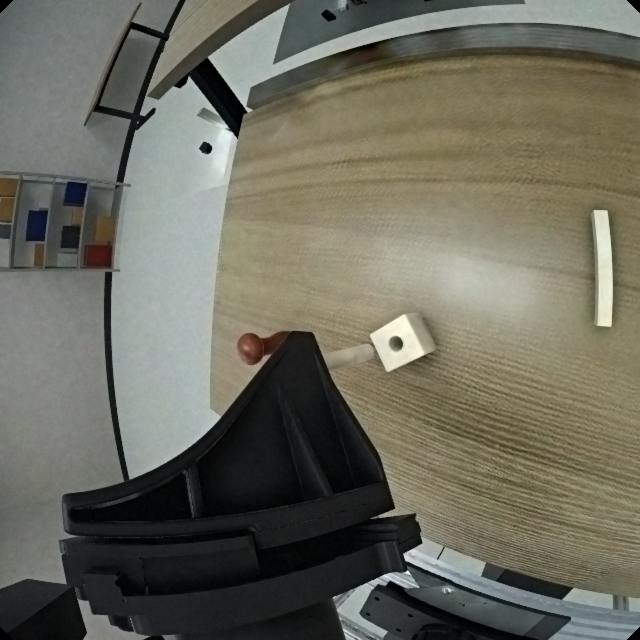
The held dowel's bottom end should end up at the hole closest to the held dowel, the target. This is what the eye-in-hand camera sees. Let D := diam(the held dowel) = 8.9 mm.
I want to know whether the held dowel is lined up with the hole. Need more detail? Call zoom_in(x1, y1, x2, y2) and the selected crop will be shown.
zoom_in(300, 310, 400, 410)
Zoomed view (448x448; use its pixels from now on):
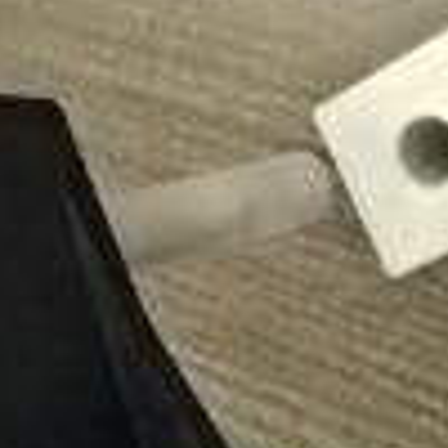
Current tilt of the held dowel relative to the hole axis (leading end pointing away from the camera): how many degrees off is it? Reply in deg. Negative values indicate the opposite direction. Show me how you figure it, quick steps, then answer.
If it were straight, the held dowel would be seen about 31° from end-on
It's seen about 45° from end-on
Its rear end leans 45 - 31 = 14° further from the camera, so its leading end points nearer to the camera
Answer: -14
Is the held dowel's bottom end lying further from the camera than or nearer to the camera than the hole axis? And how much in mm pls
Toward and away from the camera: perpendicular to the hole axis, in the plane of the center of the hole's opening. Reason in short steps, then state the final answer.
Leading end at (306, 186), hole at (428, 151)
Gap along the axis ≈ 36.1 mm
Pushed straight in, it lands at (427, 151)
Its miss has a component of 0.6 px further from the camera
Scale that way ≈ 6.22 px/mm
Offset = 0.6 / 6.22 = 0.1 mm
Answer: 0.1 mm further
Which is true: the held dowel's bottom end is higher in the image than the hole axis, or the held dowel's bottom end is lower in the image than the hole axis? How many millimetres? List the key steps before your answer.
Leading end at (306, 186), hole at (428, 151)
Gap along the axis ≈ 36.1 mm
Pushed straight in, it lands at (427, 151)
Its miss has a component of 0.9 px toward the top of the picture
Scale that way ≈ 6.91 px/mm
Offset = 0.9 / 6.91 = 0.1 mm
Answer: 0.1 mm higher
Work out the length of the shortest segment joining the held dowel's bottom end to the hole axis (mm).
0.2
